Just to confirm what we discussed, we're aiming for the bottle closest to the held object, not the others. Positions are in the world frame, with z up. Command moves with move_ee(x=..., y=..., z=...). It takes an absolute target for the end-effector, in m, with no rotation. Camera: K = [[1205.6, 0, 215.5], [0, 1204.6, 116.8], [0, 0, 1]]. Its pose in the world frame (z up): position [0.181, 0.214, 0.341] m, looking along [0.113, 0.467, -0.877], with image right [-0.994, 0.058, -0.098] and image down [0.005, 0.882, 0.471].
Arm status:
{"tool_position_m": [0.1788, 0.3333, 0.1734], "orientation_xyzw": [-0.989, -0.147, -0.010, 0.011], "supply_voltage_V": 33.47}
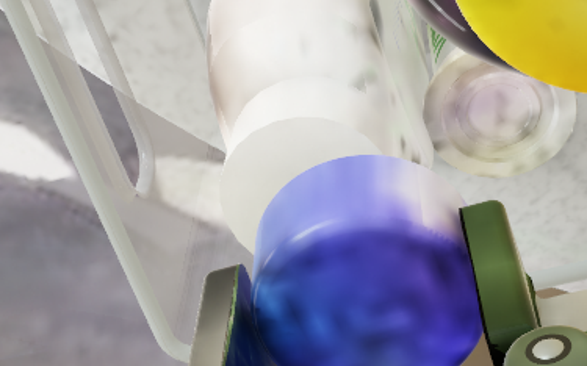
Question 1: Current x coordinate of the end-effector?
0.1788
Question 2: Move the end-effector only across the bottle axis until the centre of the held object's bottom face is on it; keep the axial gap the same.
move_ee(x=0.1896, y=0.3415, z=0.1734)
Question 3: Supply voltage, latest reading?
33.47 V
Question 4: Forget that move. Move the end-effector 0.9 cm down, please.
move_ee(x=0.1788, y=0.3333, z=0.1644)
